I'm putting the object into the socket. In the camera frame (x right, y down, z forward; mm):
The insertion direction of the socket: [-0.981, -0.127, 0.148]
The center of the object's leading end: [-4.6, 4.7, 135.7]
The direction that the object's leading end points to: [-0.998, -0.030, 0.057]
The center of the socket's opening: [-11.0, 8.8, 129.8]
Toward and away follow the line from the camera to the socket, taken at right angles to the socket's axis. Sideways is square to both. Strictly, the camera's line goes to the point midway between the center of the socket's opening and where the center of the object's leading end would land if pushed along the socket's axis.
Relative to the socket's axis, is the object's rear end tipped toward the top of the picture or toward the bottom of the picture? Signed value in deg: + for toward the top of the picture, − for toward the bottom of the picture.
6
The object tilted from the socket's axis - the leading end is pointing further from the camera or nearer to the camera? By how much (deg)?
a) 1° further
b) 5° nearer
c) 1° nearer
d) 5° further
b
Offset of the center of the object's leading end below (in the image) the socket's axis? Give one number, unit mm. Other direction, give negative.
-5.3
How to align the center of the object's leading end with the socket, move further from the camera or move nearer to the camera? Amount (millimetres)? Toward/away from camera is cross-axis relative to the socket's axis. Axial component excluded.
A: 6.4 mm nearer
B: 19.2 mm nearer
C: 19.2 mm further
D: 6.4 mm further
A
